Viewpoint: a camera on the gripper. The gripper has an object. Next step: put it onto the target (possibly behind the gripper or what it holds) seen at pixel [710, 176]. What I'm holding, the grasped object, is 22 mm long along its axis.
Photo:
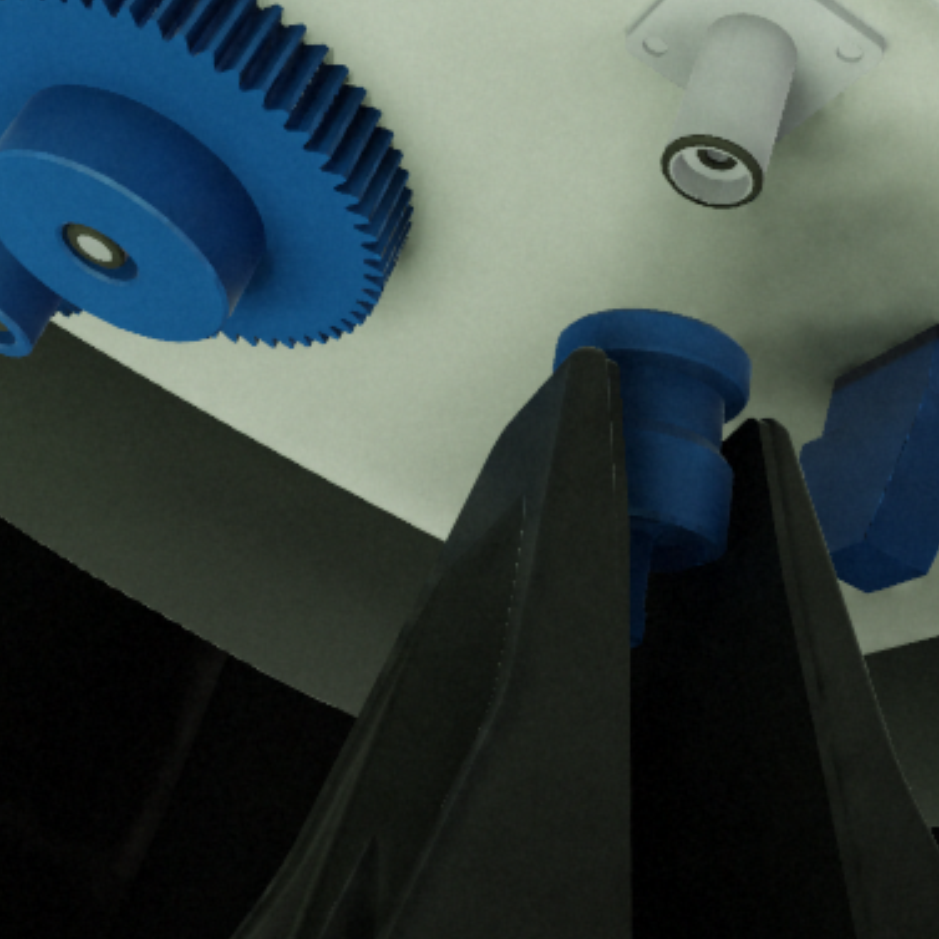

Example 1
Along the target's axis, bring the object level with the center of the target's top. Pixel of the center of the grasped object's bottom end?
x=702, y=204

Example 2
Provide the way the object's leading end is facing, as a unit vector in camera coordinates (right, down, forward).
[0.13, -0.83, 0.55]

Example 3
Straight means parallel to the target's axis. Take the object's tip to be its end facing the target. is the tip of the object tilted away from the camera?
no

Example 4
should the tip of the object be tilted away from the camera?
yes

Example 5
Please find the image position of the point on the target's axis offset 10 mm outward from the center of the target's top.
x=679, y=275

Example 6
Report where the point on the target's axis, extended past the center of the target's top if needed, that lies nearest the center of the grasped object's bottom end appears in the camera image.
x=662, y=326

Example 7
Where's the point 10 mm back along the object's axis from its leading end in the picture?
x=637, y=475

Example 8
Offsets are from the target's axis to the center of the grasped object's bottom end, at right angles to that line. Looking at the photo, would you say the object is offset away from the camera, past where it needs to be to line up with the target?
Yes

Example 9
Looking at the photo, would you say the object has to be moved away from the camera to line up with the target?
No

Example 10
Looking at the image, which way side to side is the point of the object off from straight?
Left

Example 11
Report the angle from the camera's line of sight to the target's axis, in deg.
51 degrees

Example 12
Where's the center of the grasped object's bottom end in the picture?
x=655, y=352

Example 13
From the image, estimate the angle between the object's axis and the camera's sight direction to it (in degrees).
64 degrees

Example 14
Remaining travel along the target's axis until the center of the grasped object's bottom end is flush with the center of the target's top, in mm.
14.8 mm
